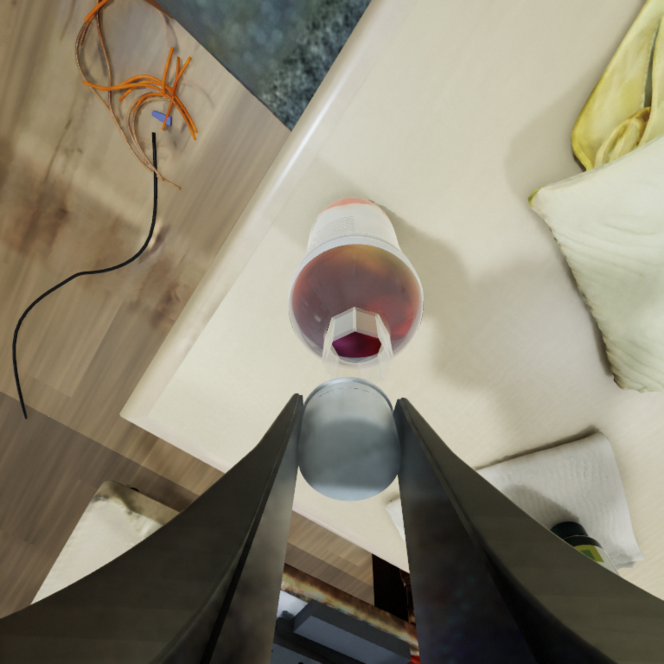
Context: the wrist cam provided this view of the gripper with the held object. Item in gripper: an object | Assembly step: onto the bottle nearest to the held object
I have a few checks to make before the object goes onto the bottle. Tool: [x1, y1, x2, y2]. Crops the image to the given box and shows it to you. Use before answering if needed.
[210, 290, 420, 500]
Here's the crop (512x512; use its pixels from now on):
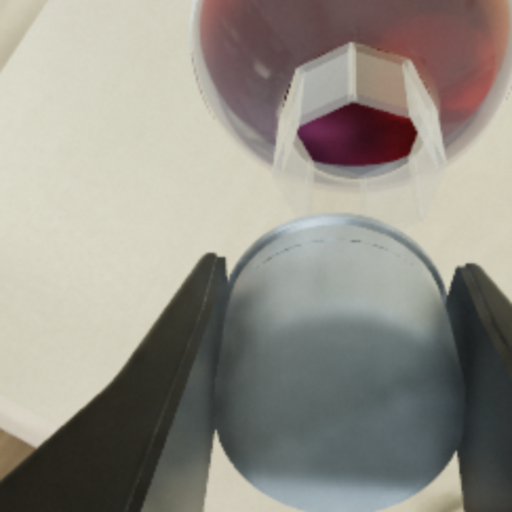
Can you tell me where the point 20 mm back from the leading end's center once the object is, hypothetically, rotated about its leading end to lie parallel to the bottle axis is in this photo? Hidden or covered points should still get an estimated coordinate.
(333, 412)
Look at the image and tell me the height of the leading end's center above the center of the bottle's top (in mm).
16 mm
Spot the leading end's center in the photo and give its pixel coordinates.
(334, 314)
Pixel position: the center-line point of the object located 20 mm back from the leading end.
(336, 399)
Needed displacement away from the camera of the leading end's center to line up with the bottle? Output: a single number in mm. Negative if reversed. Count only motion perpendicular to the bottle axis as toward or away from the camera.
-14
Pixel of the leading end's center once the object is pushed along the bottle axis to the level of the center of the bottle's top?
(335, 251)
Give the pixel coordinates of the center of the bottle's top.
(358, 171)
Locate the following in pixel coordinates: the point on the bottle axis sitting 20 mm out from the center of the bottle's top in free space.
(360, 244)
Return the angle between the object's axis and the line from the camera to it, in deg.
31 degrees
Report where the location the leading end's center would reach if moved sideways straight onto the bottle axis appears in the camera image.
(360, 228)
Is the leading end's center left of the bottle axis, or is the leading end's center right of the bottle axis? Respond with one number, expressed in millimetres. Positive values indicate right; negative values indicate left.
-4
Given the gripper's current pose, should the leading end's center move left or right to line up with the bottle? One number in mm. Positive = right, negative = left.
+4
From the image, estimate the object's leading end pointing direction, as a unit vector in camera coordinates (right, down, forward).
[0.02, -0.33, 0.94]
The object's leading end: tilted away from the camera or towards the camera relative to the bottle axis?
away
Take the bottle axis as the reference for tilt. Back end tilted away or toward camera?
toward
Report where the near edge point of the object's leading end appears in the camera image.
(333, 210)
